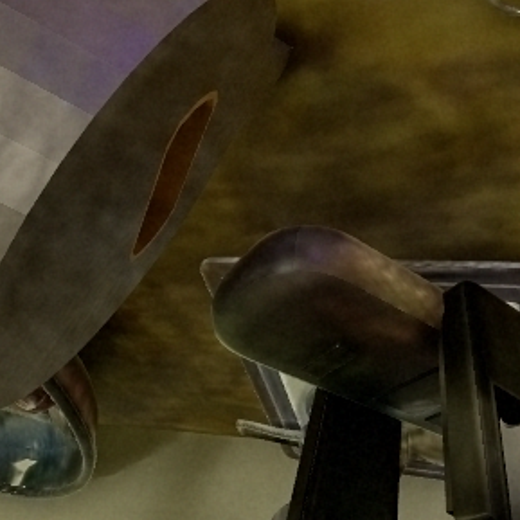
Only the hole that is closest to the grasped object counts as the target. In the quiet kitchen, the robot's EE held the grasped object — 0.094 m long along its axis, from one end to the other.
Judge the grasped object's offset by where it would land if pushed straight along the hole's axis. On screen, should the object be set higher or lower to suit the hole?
higher
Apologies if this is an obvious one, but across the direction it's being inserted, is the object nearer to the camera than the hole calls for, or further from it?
nearer
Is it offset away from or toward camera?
Toward
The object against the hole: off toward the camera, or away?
toward the camera
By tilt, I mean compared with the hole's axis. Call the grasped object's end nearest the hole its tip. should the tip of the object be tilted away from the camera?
yes
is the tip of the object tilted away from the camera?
no
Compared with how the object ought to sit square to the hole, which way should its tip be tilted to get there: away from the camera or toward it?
Away from the camera
